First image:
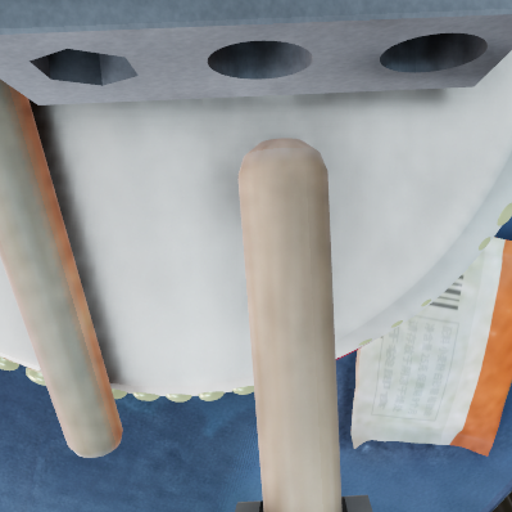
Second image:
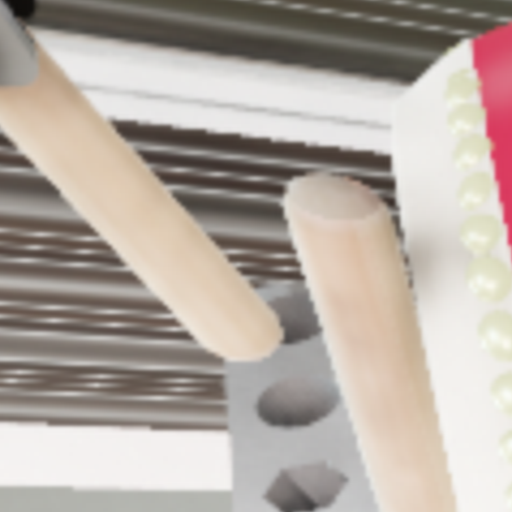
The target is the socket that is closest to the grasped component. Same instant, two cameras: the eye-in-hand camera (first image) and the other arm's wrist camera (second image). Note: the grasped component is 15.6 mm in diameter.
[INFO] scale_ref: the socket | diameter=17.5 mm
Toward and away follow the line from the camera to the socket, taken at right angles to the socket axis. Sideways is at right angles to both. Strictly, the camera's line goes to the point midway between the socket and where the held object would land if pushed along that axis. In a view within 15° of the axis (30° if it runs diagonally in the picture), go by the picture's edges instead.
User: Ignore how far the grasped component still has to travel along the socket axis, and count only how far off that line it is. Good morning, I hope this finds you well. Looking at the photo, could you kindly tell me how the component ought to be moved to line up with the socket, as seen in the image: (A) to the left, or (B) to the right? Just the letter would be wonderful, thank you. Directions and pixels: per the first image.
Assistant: A
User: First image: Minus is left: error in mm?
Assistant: 2.8 mm
